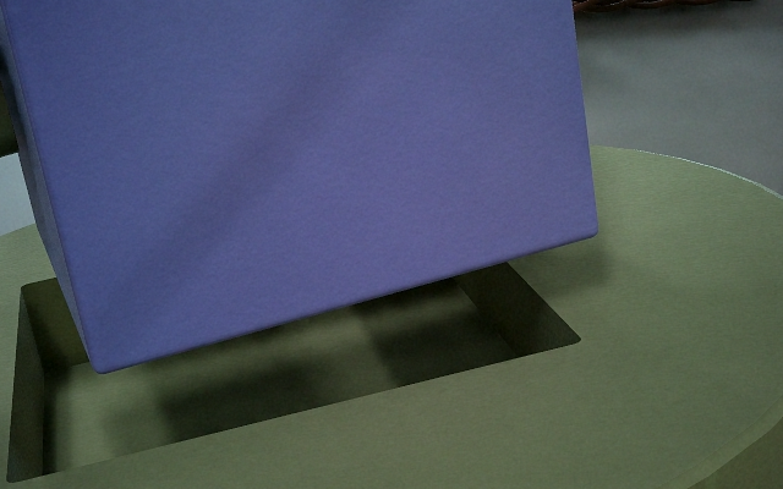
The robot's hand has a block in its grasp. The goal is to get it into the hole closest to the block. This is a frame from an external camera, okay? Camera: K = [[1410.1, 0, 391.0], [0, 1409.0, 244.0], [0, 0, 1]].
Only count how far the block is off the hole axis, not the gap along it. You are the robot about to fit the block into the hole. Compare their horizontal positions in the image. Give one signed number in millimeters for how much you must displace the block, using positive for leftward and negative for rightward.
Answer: +5.4 mm
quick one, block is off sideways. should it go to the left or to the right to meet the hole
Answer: to the left
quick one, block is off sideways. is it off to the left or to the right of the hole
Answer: to the right
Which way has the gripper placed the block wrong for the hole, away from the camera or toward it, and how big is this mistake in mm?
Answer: Away from the camera, 1.5 mm.
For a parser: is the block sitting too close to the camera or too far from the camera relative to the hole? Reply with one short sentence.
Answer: It is too far from the camera.
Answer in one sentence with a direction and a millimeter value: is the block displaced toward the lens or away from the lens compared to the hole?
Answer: It is displaced 1.5 mm away from the lens.
